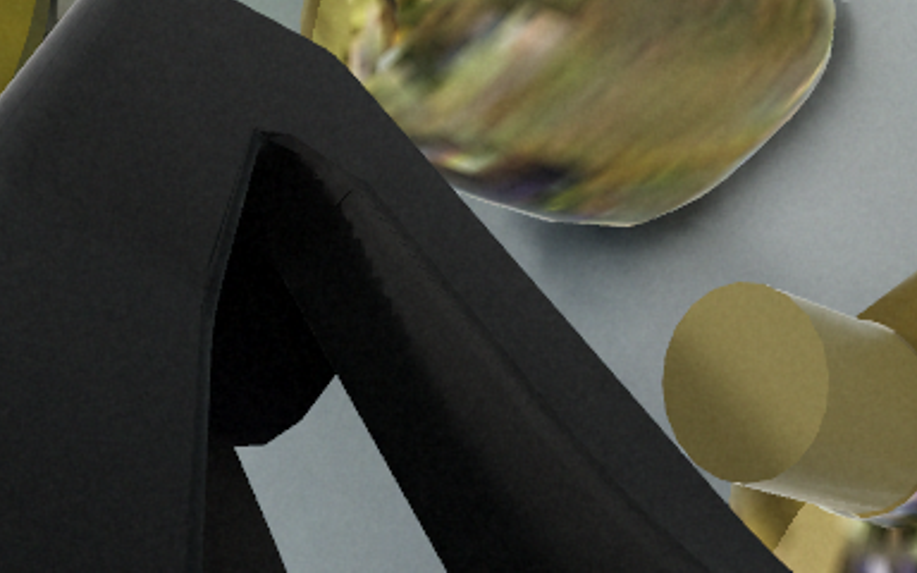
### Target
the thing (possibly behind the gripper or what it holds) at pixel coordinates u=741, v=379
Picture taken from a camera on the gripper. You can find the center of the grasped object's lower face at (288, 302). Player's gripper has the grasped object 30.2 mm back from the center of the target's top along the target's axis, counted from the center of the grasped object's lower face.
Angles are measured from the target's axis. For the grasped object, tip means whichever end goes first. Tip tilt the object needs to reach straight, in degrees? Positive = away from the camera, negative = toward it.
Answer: +8°
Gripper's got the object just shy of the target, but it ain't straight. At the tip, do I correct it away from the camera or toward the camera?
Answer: Away
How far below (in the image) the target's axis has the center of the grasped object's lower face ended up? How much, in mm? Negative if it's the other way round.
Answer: +3.1
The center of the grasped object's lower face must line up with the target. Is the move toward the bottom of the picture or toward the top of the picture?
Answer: Up
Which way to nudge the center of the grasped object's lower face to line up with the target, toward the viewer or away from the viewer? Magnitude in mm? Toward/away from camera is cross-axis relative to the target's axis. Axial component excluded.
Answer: 5.6 mm toward
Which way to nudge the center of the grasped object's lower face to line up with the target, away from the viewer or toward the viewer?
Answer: Toward
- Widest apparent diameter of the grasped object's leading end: 301 px
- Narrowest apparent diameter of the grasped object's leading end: 152 px
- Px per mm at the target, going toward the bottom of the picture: 17.4
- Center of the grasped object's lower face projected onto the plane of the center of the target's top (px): (656, 408)
